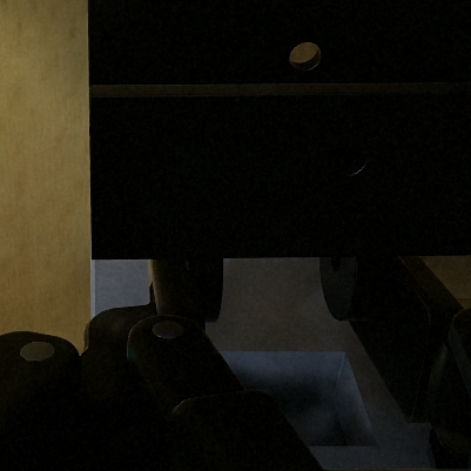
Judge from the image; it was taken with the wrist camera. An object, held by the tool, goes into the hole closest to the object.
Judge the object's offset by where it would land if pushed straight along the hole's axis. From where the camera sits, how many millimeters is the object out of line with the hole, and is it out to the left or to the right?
4 mm, to the left

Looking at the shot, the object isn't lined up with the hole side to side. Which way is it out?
Left

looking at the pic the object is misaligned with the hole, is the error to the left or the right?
to the left

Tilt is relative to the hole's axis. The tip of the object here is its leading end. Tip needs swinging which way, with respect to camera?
Toward the camera.

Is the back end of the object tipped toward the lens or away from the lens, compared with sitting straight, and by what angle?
Toward the lens, 4°

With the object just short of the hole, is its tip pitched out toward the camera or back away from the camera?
Back away from the camera

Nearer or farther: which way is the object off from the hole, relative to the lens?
Farther

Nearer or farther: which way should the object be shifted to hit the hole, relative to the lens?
Nearer
